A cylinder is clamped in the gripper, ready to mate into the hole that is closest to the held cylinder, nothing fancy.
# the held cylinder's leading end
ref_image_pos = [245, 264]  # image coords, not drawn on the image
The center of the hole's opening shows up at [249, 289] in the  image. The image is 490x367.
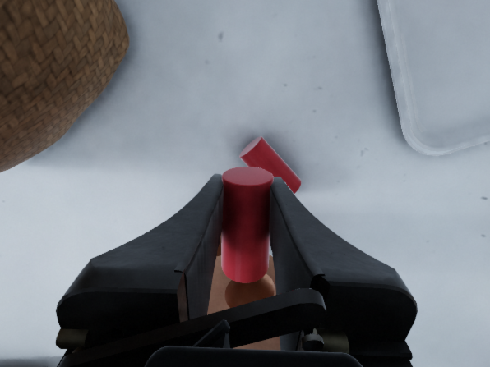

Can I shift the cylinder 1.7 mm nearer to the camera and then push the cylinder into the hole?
Not yet. Swing the cylinder's tail end 11° to the left, pivoting on its leading end. Then make that move, and slide it straight in.
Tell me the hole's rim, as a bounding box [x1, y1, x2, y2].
[224, 270, 274, 313]
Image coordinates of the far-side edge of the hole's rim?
[246, 271]
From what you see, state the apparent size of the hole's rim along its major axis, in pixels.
51 px
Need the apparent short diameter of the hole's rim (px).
41 px
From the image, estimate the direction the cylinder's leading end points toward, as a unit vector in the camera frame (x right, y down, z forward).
[-0.03, 0.97, 0.23]
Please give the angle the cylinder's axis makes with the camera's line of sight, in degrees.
49°
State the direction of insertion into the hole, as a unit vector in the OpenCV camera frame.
[0.15, 0.96, 0.23]
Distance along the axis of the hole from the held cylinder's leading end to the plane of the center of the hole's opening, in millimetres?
14.1 mm
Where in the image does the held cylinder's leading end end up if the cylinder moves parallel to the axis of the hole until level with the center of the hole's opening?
[249, 287]
